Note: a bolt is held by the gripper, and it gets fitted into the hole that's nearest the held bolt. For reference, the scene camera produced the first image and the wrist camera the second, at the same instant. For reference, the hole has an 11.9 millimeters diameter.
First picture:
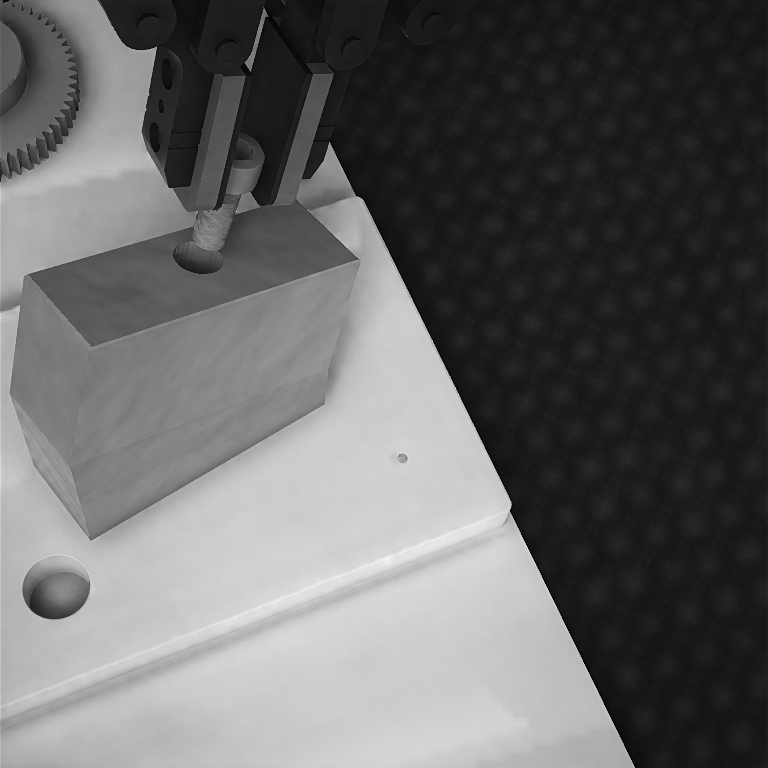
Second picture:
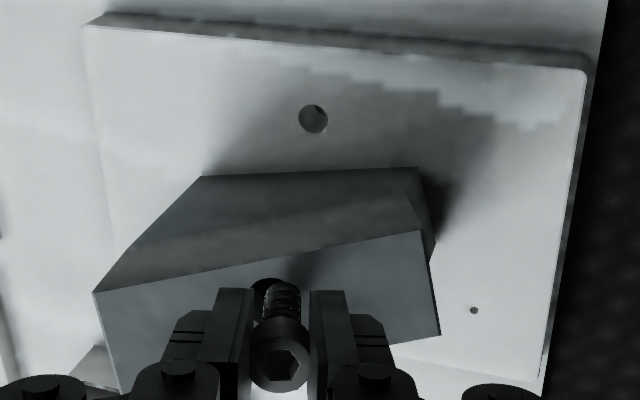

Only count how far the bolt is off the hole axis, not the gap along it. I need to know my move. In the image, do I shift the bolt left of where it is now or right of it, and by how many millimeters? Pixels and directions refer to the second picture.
Left of it, 2.5 mm
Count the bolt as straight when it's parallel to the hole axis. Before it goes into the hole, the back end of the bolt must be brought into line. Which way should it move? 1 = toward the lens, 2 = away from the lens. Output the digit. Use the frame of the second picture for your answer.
1
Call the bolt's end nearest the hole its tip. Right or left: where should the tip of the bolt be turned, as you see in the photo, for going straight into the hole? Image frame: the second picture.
right
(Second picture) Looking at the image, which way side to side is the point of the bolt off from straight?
Left
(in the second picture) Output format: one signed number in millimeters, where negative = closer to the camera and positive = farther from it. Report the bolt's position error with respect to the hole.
-2.8
